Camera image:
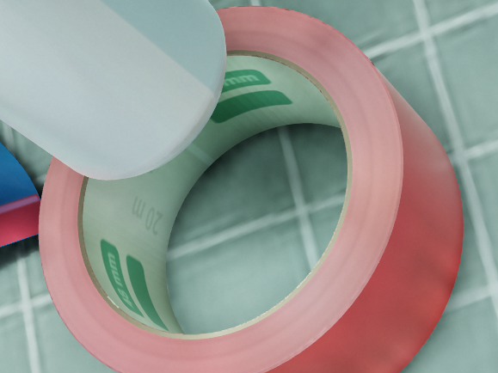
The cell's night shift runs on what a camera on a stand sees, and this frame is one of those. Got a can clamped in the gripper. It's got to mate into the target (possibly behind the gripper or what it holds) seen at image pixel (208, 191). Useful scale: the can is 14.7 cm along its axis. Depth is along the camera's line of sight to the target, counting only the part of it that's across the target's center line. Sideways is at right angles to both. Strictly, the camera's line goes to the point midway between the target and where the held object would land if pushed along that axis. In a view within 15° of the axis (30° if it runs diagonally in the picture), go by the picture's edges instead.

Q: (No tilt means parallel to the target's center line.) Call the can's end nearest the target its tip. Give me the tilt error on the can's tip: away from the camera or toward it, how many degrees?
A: Toward the camera, 14°
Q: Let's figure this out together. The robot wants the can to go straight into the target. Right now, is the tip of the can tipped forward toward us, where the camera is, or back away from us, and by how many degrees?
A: Forward toward us, 14 degrees.
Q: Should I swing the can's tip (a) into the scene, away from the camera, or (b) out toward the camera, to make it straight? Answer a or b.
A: a
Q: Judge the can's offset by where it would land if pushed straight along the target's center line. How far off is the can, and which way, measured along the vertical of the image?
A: 10.2 mm toward the top
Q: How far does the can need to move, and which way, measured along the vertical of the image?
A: 10.2 mm toward the bottom
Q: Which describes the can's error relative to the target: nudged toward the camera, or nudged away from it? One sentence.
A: It's nudged away from the camera.
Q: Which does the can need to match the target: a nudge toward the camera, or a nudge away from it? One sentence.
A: It needs a nudge toward the camera.
